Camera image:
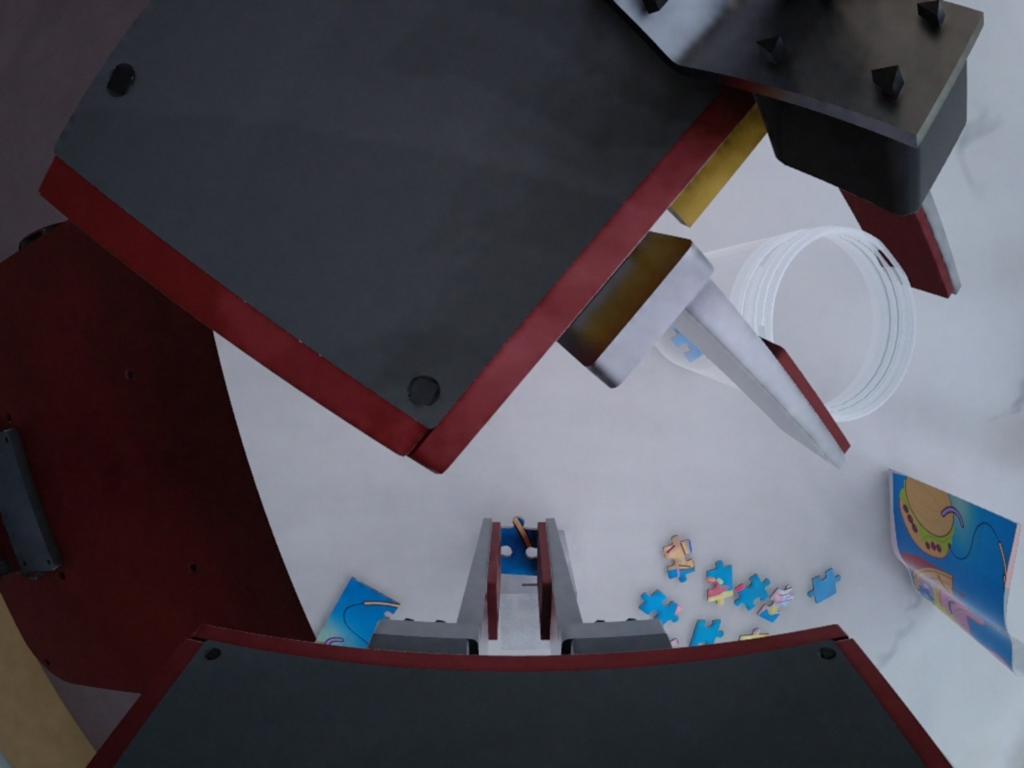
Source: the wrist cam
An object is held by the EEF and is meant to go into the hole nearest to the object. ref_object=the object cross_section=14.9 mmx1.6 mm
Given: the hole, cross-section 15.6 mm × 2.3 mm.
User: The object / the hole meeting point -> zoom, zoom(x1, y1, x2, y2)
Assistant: zoom(440, 460, 600, 620)
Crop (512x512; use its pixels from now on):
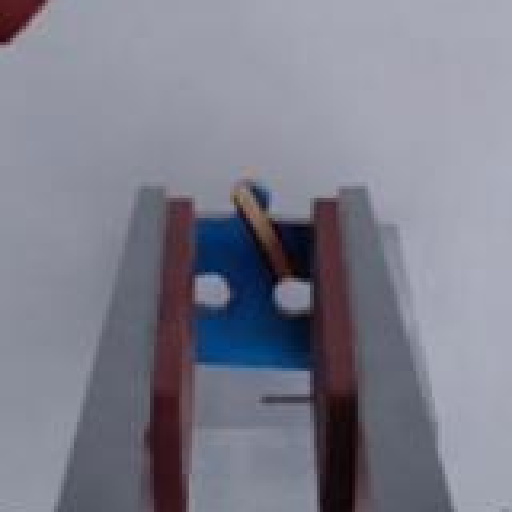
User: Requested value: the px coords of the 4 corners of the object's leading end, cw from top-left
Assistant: (191, 357), (315, 365), (313, 372), (189, 364)
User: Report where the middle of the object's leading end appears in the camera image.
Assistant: (252, 365)
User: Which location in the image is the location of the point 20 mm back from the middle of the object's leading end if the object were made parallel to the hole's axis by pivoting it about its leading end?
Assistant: (250, 215)
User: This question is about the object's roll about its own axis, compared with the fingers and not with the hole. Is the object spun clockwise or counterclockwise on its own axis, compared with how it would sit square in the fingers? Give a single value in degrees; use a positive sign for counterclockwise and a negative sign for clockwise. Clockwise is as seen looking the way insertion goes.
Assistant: -7
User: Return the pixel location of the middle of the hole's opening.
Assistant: (324, 398)
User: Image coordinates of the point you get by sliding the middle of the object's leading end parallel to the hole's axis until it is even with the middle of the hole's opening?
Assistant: (253, 433)
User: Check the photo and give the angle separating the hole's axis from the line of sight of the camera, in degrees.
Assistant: 59°
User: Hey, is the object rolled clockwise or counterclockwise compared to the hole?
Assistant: Clockwise
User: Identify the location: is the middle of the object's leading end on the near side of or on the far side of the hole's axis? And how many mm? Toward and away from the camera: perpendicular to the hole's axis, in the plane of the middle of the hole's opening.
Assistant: Near side, 8.3 mm
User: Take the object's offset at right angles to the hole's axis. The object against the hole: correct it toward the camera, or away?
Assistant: away
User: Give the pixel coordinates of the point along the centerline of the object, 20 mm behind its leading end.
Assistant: (252, 219)
